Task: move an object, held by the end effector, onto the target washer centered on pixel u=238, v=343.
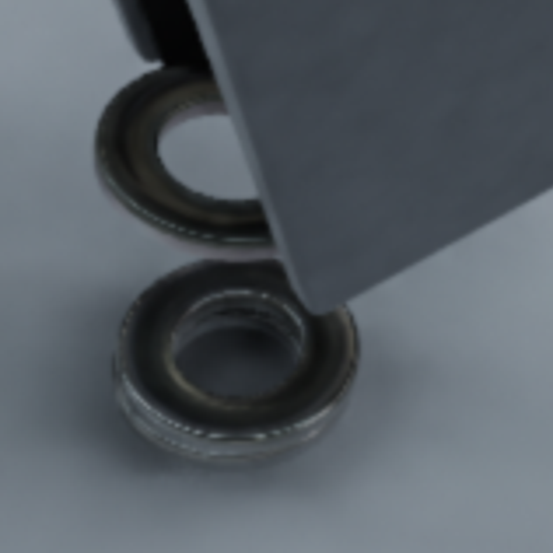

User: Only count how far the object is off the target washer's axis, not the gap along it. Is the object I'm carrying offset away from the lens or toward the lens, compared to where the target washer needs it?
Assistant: It's offset toward the lens.
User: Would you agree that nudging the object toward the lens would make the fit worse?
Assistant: Yes
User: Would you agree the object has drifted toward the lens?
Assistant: Yes
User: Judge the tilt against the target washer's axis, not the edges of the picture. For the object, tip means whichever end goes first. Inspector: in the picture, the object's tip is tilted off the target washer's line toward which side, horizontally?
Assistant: Left
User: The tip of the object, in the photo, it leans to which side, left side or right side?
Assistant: left
